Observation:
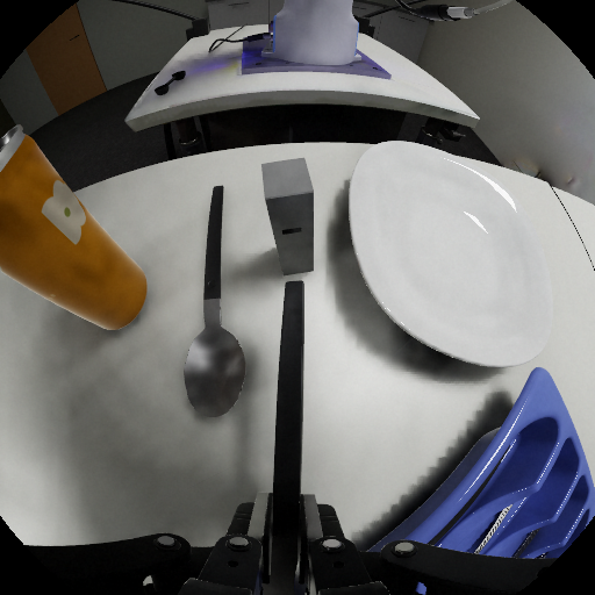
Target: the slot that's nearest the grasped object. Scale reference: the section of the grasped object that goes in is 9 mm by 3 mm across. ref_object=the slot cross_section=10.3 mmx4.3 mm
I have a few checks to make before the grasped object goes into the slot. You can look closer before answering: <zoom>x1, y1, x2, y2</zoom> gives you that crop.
<zoom>190, 170, 350, 330</zoom>
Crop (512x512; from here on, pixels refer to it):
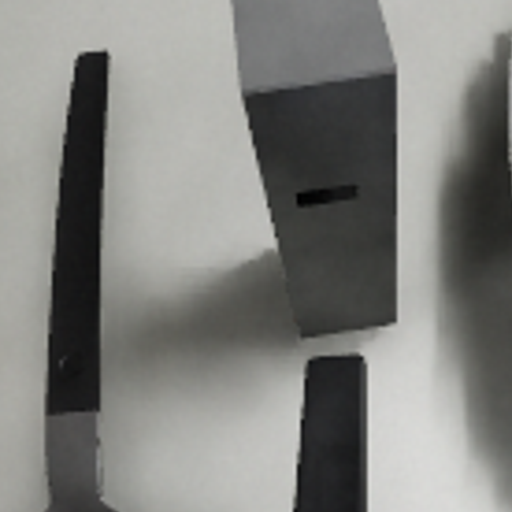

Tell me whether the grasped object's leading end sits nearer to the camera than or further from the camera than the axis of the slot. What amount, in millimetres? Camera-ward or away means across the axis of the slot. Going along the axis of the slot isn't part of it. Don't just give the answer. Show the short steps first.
Leading end at (337,356), slot at (327,195)
Gap along the axis ≈ 32.4 mm
Pushed straight in, it lands at (308,175)
Its miss has a component of 23.0 px nearer to the camera
Scale that way ≈ 3.57 px/mm
Offset = 23.0 / 3.57 = 6.4 mm
=> Nearer, 6.4 mm

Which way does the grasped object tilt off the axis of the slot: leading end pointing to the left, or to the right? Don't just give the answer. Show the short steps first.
Leading end at (337,356)
10 mm back along its center line: (334,421)
If it were straight, that would be at (347,421)
The difference has a component of 13.1 px to the left
At about 7.27 px/mm, that's 13.1 / 7.27 = 1.8 mm
Its rear end leans asin(1.8 / 10) = 10° that way, so its leading end points to the right
=> Right

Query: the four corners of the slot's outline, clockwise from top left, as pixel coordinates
(295,193), (357,183), (358,198), (298,207)

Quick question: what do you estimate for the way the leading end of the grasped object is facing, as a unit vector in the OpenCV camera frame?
[0.04, -0.92, 0.38]

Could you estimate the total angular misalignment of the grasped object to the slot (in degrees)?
11°
